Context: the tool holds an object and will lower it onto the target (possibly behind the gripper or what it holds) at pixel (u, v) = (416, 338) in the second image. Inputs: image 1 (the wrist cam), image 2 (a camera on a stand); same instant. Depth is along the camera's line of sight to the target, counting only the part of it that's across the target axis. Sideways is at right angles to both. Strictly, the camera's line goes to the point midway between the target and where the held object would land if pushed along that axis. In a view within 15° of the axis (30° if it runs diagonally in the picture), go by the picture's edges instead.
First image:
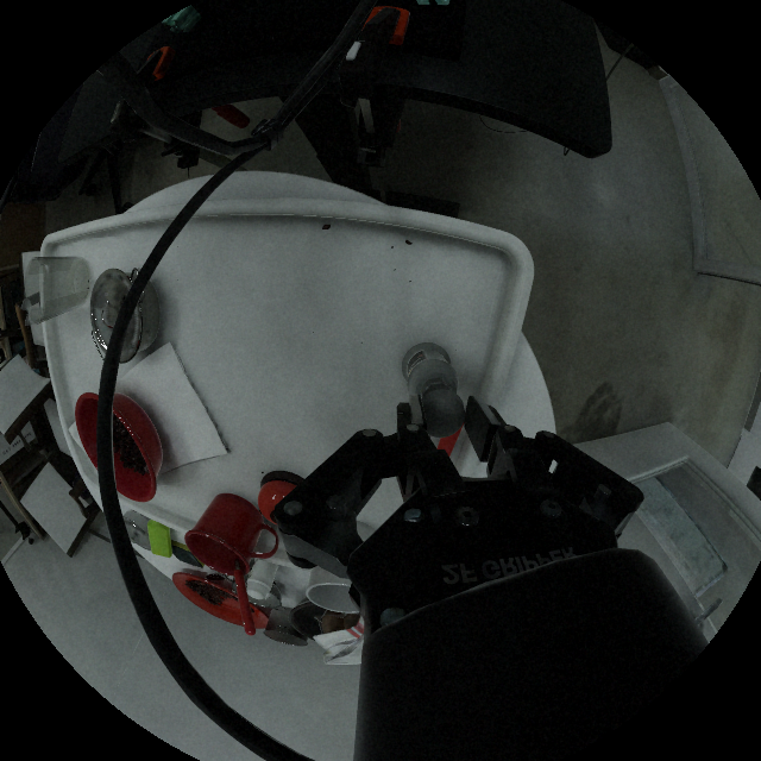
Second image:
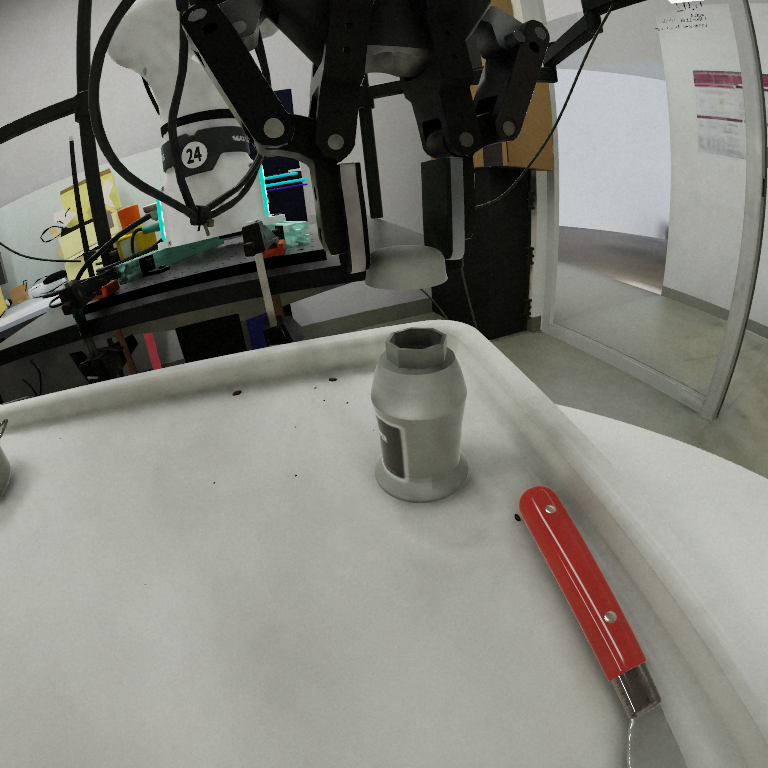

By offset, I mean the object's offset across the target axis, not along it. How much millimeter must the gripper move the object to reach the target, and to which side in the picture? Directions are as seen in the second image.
2.4 mm to the right

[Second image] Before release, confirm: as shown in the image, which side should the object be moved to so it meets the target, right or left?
Right
